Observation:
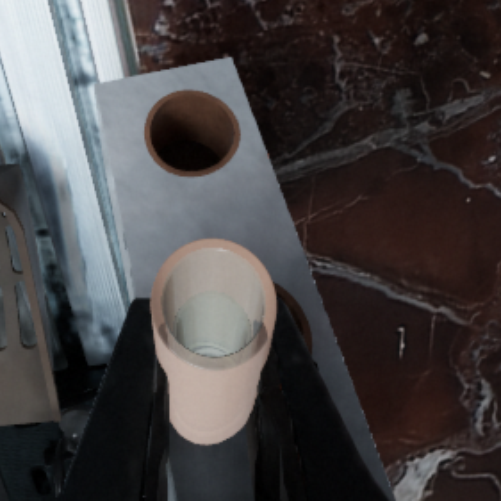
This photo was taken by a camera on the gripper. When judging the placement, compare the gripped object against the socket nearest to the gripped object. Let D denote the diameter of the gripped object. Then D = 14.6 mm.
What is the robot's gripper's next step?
Tilt the gripped object's rear end 3 degrees right and 5 degrees down in the image, pivoting on its leading end. Move the gripped object 0.84 cm right and 0.92 cm up in the image. Then slide it straight in.
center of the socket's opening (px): [252, 337]
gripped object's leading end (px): [208, 388]
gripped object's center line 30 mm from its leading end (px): [212, 317]
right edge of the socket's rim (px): [304, 337]
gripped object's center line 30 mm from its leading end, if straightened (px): [226, 343]
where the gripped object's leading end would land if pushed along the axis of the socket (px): [204, 399]
